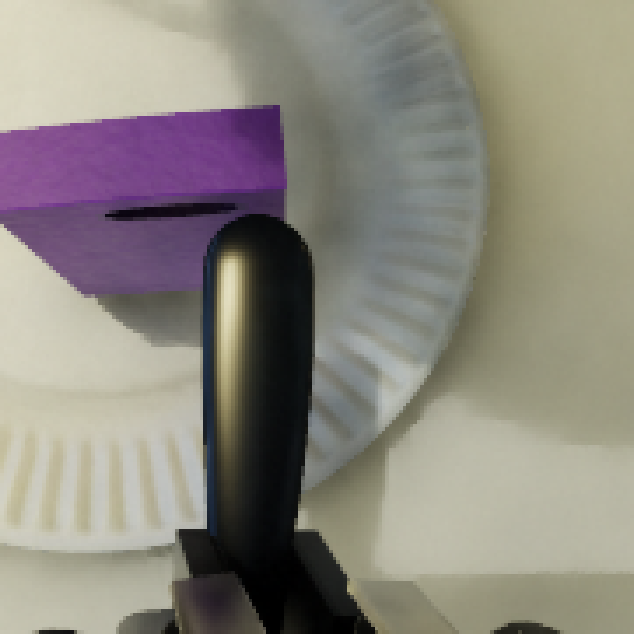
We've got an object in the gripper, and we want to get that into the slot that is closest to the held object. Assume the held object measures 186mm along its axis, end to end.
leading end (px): [257, 214]
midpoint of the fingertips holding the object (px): [241, 580]
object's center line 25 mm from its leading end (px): [256, 350]
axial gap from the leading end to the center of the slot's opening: 3 mm
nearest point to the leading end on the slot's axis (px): [171, 224]
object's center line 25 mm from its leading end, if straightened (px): [266, 349]
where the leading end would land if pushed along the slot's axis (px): [256, 201]

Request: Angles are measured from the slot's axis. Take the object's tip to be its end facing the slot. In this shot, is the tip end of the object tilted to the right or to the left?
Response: It's tilted to the right.

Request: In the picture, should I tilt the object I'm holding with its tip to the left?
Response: Yes

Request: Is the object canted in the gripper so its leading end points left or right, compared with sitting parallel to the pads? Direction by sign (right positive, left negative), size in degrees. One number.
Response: 1

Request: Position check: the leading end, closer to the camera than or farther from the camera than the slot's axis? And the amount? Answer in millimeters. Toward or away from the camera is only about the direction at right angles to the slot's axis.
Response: Unclear from this view: somewhere between 6 mm closer and 4 mm farther. I'd look again from closer, or from another side.
